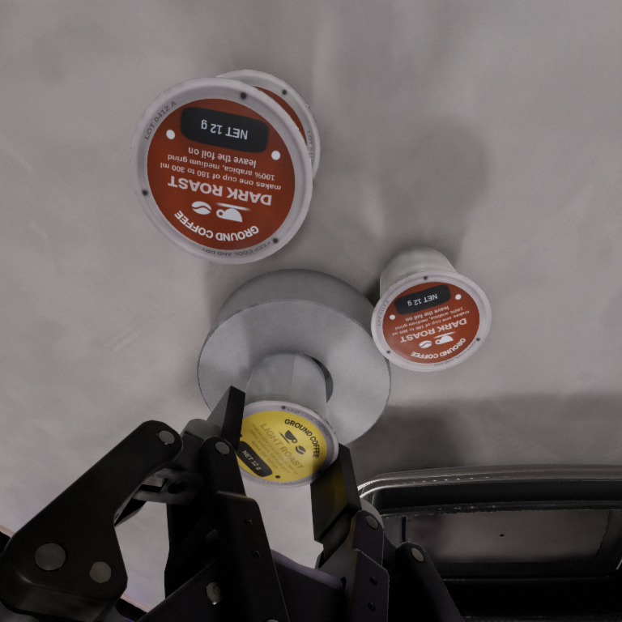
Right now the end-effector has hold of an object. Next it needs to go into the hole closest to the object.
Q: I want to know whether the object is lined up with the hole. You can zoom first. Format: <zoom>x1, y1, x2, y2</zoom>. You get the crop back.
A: <zoom>180, 320, 380, 520</zoom>
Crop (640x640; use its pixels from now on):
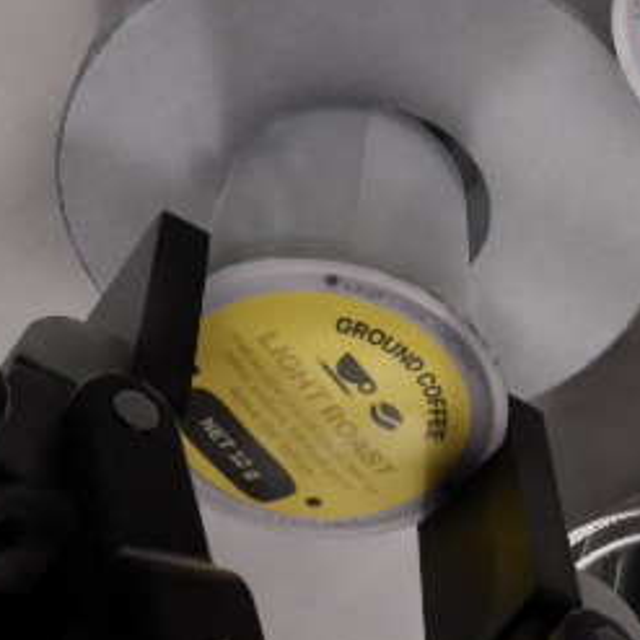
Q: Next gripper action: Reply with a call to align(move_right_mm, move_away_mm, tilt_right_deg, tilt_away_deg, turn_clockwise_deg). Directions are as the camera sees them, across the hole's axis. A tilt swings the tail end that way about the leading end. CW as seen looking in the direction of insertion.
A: align(2.8, 3.0, 0, 0, 0)
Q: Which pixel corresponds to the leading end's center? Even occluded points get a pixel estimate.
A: (347, 193)
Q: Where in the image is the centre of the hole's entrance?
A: (362, 209)
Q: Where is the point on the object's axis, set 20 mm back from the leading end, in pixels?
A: (334, 280)
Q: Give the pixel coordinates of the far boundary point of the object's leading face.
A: (333, 282)
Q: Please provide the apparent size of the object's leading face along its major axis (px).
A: 236
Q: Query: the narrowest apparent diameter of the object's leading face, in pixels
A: 185
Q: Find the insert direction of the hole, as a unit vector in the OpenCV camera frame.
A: [0.06, -0.49, 0.87]
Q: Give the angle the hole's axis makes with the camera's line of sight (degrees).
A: 39
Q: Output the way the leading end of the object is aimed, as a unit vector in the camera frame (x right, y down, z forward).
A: [0.05, -0.50, 0.87]
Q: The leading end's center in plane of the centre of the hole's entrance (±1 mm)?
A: yes
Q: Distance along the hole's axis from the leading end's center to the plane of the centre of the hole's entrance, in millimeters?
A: 1 mm
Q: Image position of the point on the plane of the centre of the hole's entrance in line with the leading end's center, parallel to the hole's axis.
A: (347, 191)
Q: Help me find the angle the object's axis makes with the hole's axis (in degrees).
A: 0
